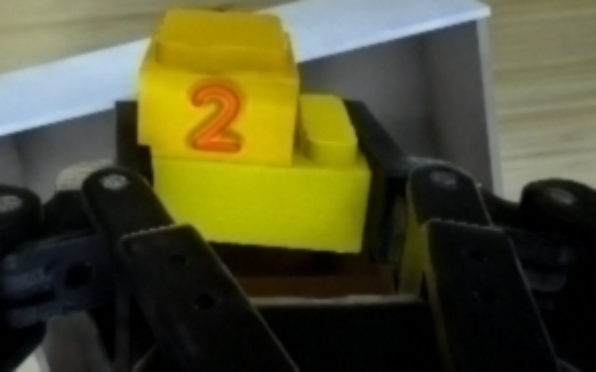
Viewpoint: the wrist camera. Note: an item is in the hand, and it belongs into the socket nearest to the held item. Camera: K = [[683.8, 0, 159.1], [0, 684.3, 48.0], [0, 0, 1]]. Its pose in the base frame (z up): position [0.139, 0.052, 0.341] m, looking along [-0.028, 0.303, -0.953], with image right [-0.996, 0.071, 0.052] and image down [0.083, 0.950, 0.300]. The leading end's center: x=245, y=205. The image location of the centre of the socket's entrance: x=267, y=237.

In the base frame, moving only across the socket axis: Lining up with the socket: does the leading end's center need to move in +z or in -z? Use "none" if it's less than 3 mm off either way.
-z

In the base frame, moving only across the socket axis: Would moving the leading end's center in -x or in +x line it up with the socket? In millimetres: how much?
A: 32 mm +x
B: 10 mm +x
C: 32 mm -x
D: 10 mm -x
D

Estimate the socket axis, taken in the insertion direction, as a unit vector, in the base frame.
[0.10, 1.00, 0.00]

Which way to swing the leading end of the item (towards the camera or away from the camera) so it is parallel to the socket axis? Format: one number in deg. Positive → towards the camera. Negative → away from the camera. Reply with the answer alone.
1

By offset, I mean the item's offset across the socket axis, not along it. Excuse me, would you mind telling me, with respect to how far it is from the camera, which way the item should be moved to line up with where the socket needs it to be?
Farther from the camera

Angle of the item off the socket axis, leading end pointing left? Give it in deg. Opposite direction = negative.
0

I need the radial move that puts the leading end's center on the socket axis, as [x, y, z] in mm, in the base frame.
[-10.1, 1.0, -16.7]

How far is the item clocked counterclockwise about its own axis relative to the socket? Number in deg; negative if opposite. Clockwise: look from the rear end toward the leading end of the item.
-10

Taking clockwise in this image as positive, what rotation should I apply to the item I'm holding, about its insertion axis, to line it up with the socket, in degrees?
-10°

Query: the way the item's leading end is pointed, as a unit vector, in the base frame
[0.10, 1.00, -0.02]
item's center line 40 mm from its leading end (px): x=257, y=42
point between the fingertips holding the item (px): x=237, y=132
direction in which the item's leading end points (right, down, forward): [-0.03, 0.95, 0.31]
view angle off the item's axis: 59°
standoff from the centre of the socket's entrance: 19 mm
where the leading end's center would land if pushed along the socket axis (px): x=240, y=276
